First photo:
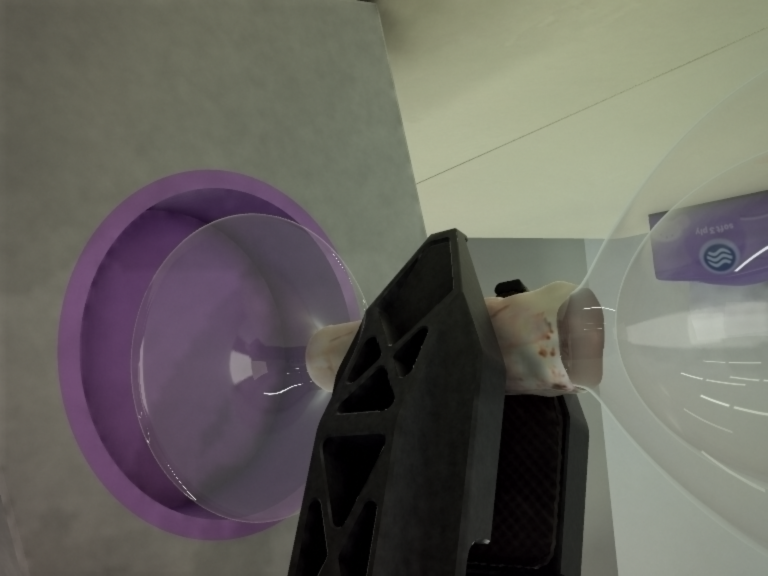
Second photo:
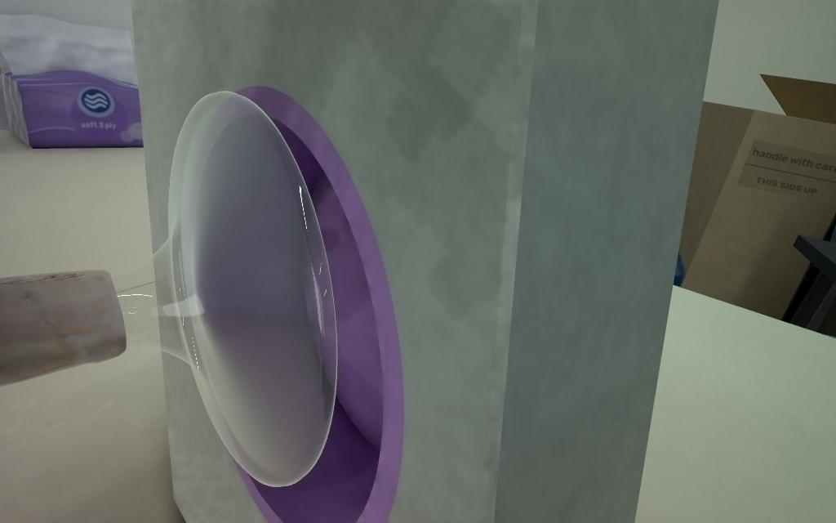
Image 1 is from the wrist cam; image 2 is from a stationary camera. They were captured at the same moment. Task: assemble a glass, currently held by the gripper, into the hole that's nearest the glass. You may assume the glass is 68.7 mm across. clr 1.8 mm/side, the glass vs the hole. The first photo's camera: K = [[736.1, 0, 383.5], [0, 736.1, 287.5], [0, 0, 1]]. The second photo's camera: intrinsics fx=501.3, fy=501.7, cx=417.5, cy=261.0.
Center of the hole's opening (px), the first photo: [238, 349]
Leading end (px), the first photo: [269, 363]
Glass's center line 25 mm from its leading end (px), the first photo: [347, 357]
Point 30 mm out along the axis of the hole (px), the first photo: [333, 340]
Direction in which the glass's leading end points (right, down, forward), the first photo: [-0.74, 0.12, 0.67]
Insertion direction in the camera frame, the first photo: [-0.74, 0.11, 0.66]
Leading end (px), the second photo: [238, 291]
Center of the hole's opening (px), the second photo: [260, 327]
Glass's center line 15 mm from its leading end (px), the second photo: [147, 306]
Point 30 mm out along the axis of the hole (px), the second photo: [51, 371]
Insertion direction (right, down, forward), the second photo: [0.76, -0.12, 0.64]
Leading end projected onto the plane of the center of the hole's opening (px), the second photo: [245, 290]
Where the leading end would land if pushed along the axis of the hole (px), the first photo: [265, 364]

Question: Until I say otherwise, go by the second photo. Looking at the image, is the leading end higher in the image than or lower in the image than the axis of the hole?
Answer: Higher

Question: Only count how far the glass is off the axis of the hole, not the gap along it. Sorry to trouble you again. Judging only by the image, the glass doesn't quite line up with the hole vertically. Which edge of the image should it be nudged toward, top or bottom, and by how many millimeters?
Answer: Bottom, 7.0 mm

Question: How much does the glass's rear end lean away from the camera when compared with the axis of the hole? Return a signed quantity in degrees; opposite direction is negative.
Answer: 0

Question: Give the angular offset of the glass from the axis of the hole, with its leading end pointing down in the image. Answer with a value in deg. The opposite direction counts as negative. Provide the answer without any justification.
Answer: -1

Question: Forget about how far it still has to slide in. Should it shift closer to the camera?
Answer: Yes

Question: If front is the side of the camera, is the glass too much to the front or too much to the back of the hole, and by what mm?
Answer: Too much to the back, 4.2 mm.

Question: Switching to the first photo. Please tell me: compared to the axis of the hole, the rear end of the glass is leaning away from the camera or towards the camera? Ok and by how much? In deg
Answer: 0 deg
